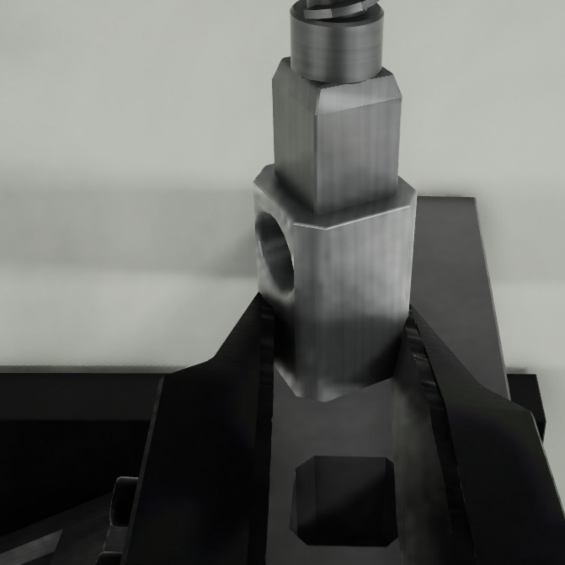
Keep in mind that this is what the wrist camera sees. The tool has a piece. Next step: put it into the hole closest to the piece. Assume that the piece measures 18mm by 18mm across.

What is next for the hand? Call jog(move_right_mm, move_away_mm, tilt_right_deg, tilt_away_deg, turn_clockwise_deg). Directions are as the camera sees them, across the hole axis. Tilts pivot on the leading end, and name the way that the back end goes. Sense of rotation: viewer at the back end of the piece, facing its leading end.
jog(2.5, -0.1, -1, 0, 31)
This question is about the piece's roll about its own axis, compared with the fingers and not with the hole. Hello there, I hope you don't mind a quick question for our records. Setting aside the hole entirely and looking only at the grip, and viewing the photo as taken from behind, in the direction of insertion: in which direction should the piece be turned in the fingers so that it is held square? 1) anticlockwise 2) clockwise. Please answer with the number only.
2
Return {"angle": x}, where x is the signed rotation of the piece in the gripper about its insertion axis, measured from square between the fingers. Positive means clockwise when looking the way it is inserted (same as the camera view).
{"angle": -27}
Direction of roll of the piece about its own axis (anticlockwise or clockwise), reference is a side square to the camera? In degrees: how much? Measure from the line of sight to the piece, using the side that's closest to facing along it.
29° anticlockwise
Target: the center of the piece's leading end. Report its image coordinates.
(332, 353)
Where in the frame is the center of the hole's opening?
(348, 498)
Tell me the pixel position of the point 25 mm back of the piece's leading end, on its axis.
(334, 209)
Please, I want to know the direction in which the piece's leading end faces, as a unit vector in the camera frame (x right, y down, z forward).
[-0.03, 0.84, 0.55]
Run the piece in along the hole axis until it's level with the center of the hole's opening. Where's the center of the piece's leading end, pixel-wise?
(333, 498)
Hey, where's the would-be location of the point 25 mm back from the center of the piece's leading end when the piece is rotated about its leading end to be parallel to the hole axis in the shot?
(332, 209)
